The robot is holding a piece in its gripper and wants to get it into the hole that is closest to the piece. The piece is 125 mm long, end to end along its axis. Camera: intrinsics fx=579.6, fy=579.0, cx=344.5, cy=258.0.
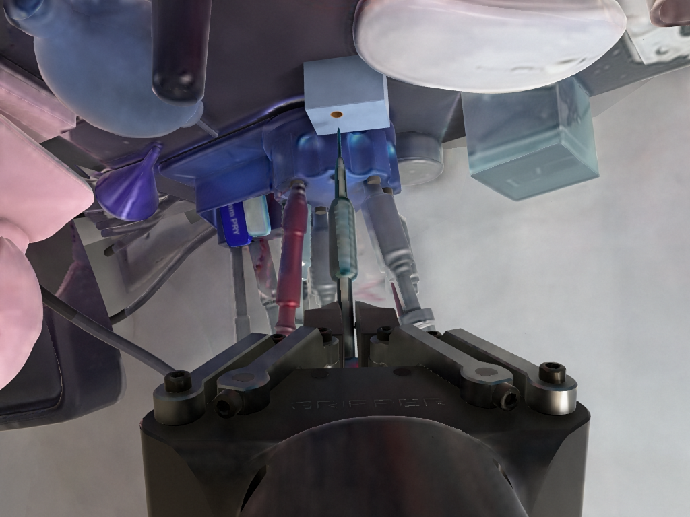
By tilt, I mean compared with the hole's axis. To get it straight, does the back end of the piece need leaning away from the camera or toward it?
Away from the camera
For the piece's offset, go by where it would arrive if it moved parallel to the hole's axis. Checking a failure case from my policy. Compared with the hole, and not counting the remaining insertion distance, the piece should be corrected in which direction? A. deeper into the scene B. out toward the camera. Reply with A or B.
B
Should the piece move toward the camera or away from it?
toward
